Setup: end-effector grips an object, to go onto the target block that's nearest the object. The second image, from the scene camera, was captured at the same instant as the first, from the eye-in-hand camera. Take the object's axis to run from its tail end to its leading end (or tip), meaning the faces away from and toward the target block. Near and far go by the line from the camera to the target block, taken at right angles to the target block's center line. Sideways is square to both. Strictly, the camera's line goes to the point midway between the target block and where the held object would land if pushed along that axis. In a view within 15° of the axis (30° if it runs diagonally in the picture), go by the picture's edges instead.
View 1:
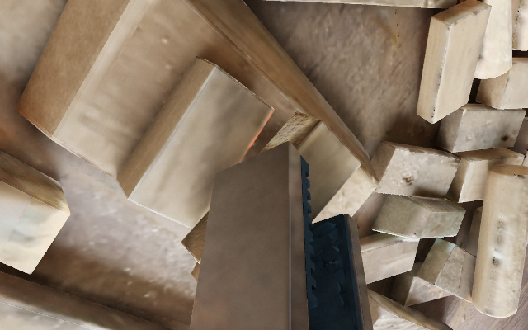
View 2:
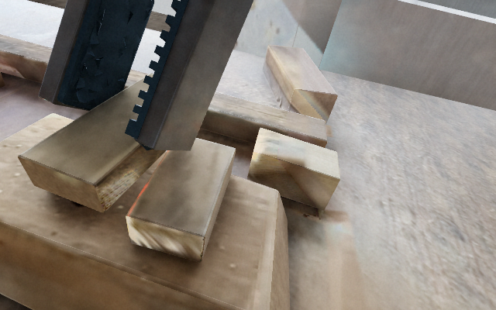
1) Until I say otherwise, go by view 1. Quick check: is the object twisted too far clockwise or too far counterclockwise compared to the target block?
clockwise

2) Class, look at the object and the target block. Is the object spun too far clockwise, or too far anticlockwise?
clockwise

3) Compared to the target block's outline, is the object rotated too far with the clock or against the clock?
with

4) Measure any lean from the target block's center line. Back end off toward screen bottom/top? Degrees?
Toward screen top, 5°

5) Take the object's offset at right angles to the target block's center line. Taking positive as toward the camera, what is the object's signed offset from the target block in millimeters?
-21 mm

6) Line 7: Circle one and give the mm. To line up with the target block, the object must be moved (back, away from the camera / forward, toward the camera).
Forward, toward the camera, 21 mm
